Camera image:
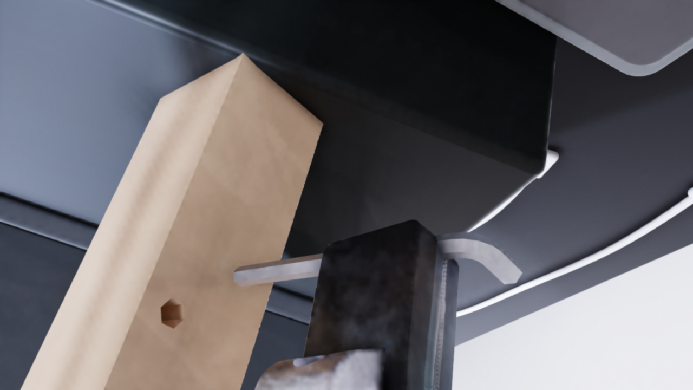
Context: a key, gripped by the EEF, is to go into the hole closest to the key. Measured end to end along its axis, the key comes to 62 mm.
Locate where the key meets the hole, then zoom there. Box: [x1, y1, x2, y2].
[100, 90, 400, 390]
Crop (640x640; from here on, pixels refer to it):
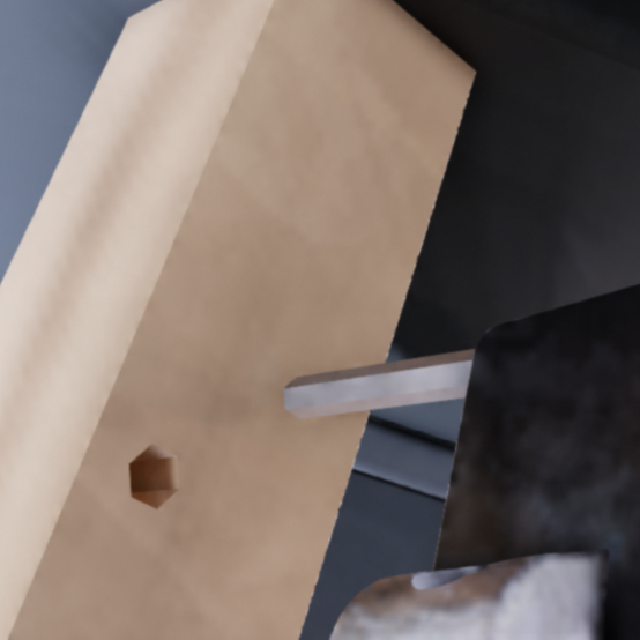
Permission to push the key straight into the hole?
No. Swing the key's back end 3 degrees nearer to the camera, pivoting on its leading end. Shift the key 6.7 mm toward the bottom of the picture and 2.2 mm further from the camera. Then guide it straight in.
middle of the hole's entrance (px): (154, 476)
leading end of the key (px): (298, 397)
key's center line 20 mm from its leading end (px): (435, 378)
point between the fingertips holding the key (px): (624, 339)
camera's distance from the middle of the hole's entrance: 17.3 cm
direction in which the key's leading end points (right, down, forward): [-0.76, 0.17, 0.62]
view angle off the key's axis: 41 degrees
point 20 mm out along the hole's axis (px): (252, 466)
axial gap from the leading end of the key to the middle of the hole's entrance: 32.3 mm
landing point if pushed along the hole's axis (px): (133, 423)
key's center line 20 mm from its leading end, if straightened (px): (427, 378)
